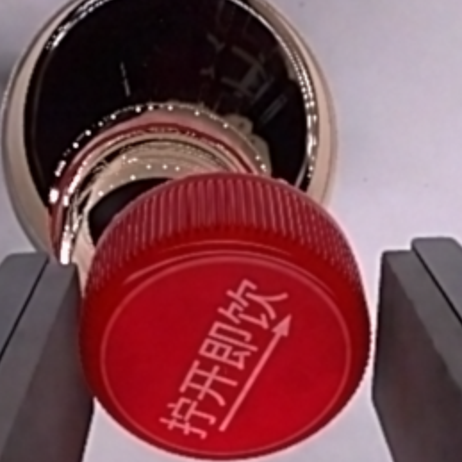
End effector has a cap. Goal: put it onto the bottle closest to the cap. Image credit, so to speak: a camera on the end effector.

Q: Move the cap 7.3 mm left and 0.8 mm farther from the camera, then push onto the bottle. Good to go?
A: Not yet. Tilt the cap's tail end 12° closer to the camera, pivoting on its leading end. Then make that move, and slide it straight on.

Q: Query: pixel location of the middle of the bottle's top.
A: x=159, y=267

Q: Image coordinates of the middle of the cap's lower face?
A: x=222, y=295

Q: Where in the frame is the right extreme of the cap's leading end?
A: x=356, y=296

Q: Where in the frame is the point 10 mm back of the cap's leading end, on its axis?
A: x=224, y=350

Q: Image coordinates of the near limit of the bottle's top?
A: x=158, y=162

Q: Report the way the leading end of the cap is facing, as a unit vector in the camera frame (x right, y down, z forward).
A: [0.00, -0.67, 0.75]

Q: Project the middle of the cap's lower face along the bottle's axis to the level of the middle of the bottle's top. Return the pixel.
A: x=219, y=260

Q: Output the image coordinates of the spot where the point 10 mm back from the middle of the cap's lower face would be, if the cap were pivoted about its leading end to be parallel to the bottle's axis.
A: x=225, y=332

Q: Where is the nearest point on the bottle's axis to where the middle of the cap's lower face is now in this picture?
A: x=156, y=302

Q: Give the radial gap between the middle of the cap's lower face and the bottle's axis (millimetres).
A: 7.4 mm
